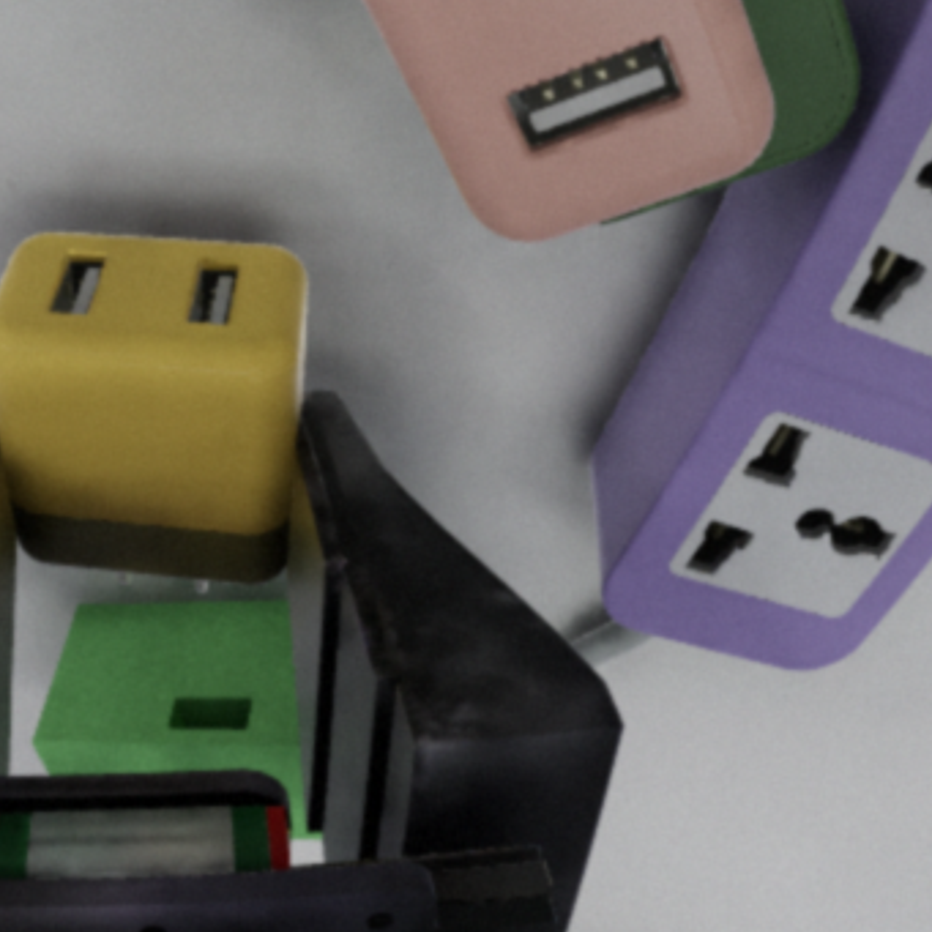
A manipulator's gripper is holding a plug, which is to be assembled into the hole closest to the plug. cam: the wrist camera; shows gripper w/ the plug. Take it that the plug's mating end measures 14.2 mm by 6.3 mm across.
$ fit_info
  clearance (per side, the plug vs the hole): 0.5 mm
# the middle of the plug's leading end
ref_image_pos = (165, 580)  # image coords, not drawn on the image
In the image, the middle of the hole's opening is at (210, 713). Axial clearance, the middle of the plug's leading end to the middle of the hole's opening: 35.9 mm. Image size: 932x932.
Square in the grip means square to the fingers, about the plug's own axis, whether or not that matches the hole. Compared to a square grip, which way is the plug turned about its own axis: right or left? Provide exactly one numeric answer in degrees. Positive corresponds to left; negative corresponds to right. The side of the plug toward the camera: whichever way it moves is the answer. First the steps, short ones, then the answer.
Across its leading end, its midline runs from (123, 576) to (207, 585)
Square in the fingers, that would run from (122, 582) to (207, 578)
So it's rolled about 11° left
=> 11
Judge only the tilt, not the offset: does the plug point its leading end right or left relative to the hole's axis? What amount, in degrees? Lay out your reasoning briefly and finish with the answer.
Leading end at (165, 580)
50 mm back along its center line: (149, 352)
If it were straight, that would be at (81, 335)
The difference has a component of 57.8 px right
At about 7.2 px/mm, that's 57.8 / 7.2 = 8.0 mm
Its tail end leans asin(8.0 / 50) = 9° that way, so its leading end points left
=> 9° left
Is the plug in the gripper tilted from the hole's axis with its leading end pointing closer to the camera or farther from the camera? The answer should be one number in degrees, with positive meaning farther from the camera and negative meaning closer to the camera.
9
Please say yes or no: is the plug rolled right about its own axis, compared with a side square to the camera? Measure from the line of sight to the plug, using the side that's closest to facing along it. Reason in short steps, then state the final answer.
Across its leading end, its midline runs from (123, 576) to (207, 585)
Square to the camera, that would run from (122, 583) to (207, 577)
So it's rolled about 13° left
=> no
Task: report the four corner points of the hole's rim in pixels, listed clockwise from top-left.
(175, 698), (252, 698), (246, 729), (167, 728)
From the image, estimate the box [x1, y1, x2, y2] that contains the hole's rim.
[167, 698, 252, 729]
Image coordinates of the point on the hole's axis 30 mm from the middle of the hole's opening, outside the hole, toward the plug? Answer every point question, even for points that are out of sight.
(173, 605)
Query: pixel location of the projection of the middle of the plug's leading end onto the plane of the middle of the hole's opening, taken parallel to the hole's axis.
(210, 712)
